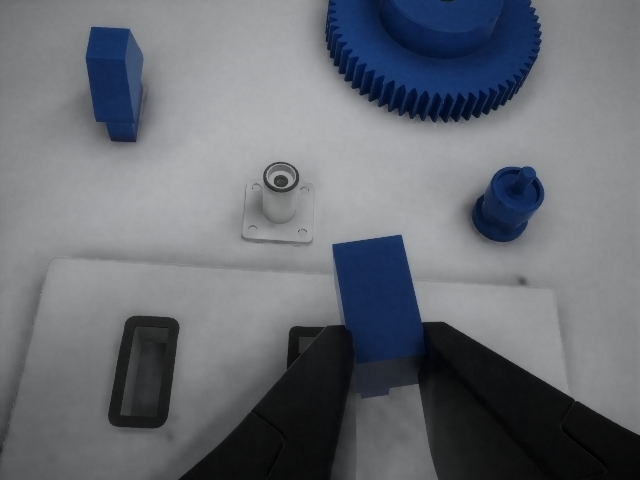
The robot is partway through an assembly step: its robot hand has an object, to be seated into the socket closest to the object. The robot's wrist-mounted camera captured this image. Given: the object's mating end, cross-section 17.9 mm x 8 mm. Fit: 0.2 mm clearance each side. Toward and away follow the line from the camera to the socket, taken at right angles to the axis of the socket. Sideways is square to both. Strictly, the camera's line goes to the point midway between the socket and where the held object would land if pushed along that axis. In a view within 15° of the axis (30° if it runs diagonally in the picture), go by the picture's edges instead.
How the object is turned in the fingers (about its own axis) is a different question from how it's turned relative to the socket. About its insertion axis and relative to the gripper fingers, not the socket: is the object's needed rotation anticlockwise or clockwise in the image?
clockwise
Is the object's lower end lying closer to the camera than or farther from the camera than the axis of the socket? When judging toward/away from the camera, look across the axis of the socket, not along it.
farther
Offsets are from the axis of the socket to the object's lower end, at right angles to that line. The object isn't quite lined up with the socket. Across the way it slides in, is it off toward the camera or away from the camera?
away
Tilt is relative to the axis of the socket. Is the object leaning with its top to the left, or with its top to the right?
Top to the left
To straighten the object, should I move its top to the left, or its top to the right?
Top to the right
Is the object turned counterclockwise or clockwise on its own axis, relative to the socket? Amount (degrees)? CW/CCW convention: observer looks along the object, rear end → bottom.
counterclockwise, 8 degrees
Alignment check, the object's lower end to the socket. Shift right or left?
left
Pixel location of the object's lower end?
(373, 351)
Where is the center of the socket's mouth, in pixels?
(320, 378)
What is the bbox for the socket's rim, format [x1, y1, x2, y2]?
[296, 336, 342, 422]
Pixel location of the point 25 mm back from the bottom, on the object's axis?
(378, 302)
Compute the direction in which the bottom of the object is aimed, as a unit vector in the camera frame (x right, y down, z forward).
[0.04, 0.47, 0.88]
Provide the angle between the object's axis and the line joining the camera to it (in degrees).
19 degrees
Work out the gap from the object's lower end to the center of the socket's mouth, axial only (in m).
0.0133 m
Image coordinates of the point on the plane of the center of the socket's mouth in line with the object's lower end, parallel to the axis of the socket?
(363, 371)
